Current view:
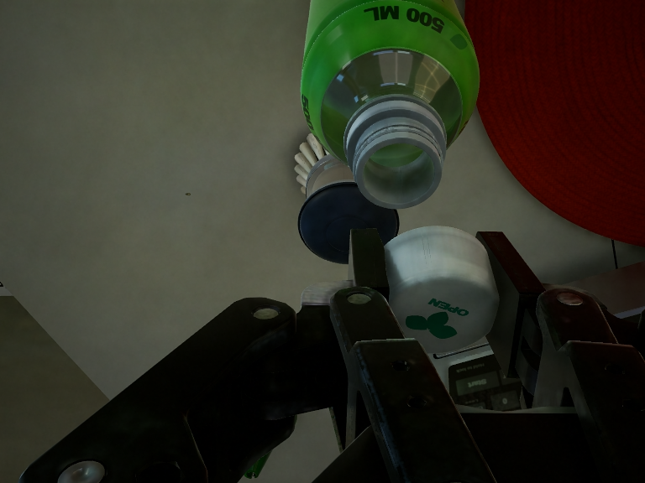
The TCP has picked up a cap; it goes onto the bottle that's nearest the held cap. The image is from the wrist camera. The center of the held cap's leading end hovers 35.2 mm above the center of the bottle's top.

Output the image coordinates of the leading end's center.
(429, 266)
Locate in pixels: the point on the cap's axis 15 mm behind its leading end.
(437, 311)
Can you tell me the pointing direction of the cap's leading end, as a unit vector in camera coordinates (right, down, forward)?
[-0.01, -0.68, 0.73]
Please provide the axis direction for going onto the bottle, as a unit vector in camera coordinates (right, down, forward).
[0.03, -0.62, 0.78]
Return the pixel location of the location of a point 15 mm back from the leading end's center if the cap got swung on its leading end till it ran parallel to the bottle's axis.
(435, 307)
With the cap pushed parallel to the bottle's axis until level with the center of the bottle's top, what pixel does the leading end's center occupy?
(417, 190)
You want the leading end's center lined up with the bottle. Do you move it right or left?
Left
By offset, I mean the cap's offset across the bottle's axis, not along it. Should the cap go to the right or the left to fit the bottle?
It should go to the left.
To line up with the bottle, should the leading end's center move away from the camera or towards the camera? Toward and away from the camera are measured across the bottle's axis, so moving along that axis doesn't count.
Towards
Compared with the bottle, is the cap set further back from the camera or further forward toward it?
Further back
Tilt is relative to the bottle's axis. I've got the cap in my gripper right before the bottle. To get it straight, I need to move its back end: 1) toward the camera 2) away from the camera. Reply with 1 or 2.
1
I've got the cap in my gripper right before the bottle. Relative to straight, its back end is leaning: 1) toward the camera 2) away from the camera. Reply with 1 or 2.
2
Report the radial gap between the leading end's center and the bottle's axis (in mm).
8.0 mm
